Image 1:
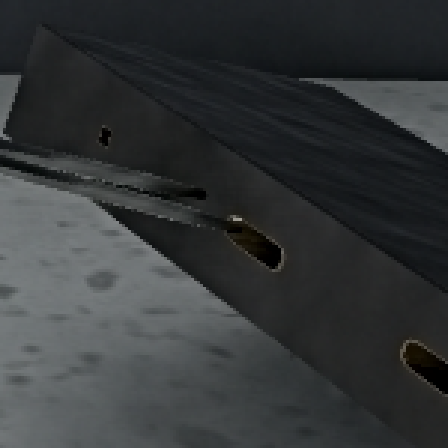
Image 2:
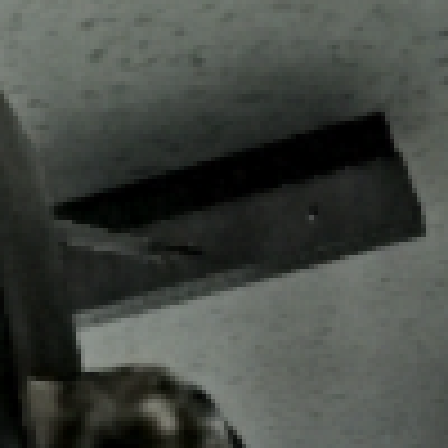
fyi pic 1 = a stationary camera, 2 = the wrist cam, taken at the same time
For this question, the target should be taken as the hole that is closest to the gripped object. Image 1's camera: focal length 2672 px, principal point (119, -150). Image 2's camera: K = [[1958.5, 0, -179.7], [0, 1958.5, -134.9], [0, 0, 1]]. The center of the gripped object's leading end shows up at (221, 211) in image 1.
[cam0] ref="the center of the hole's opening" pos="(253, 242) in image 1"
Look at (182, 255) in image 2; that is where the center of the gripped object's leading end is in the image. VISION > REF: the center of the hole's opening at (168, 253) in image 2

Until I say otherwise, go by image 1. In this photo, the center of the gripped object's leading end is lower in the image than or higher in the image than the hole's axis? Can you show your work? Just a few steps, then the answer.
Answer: Leading end at (221, 211), hole at (253, 242)
Gap along the axis ≈ 2.2 mm
Pushed straight in, it lands at (243, 215)
Its miss has a component of 24.7 px toward the top of the picture
Scale that way ≈ 12.77 px/mm
Offset = 24.7 / 12.77 = 1.9 mm
So: Higher
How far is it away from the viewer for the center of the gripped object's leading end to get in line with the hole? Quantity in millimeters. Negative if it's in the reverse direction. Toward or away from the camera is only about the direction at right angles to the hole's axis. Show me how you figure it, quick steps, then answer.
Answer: Leading end at (221, 211), hole at (253, 242)
Gap along the axis ≈ 2.2 mm
Pushed straight in, it lands at (243, 215)
Its miss has a component of 14.7 px away from the viewer
Scale that way ≈ 7.44 px/mm
Offset = 14.7 / 7.44 = 2.0 mm
So: -2.0
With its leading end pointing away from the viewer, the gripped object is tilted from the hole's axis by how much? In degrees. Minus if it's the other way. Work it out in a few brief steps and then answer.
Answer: If it were straight, the gripped object would be seen about 55° from end-on
It's seen about 53° from end-on
Its tail end leans 55 - 53 = 2° toward the viewer, so its leading end points away from the viewer
So: 2
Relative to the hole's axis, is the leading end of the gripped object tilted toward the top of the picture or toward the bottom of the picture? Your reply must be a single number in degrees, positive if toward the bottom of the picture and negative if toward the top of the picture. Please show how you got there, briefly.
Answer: Leading end at (221, 211)
10 mm back along its center line: (120, 186)
If it were straight, that would be at (116, 192)
The difference has a component of 6.4 px toward the top of the picture
At about 13.1 px/mm, that's 6.4 / 13.1 = 0.5 mm
Its tail end leans asin(0.5 / 10) = 3° that way, so its leading end points toward the bottom of the picture
So: 3
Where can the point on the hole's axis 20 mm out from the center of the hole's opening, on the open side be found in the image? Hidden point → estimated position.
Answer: (40, 204)
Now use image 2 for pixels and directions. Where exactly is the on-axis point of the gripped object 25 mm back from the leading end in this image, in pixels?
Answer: (162, 251)
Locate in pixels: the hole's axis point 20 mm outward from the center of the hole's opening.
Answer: (151, 242)
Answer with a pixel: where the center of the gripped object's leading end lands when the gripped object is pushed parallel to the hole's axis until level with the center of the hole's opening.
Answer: (184, 257)
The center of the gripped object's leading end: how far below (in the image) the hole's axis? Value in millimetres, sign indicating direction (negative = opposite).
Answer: 0.7
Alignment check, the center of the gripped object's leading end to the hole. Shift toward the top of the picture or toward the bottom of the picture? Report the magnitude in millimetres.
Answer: 0.7 mm up
